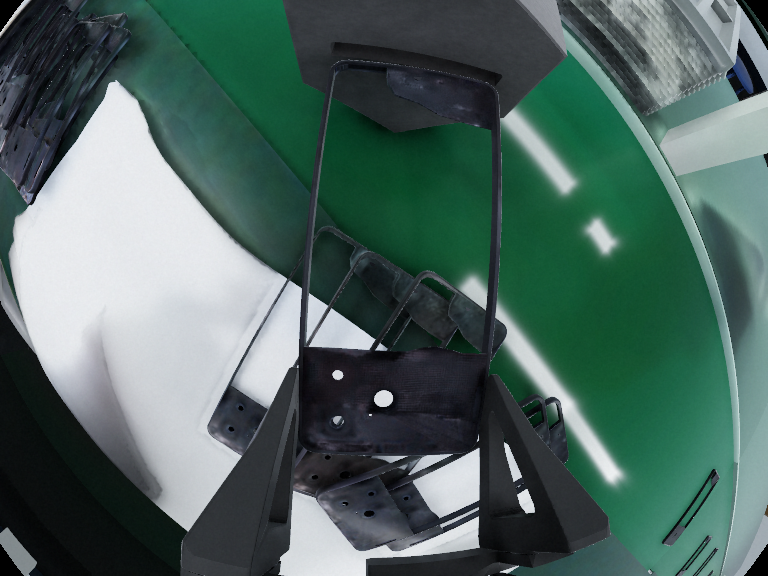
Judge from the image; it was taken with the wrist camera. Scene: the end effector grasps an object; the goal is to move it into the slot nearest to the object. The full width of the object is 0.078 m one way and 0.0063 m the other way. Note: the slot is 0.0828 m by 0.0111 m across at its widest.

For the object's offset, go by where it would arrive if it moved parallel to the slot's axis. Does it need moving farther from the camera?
Yes.

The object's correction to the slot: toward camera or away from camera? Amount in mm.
Away from camera, 1.6 mm.

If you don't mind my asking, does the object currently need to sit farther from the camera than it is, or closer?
farther

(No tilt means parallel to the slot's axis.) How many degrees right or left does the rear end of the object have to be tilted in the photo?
3° left.

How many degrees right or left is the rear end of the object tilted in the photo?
3° right.

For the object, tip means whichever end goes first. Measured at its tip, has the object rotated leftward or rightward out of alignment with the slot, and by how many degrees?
Leftward, 3°
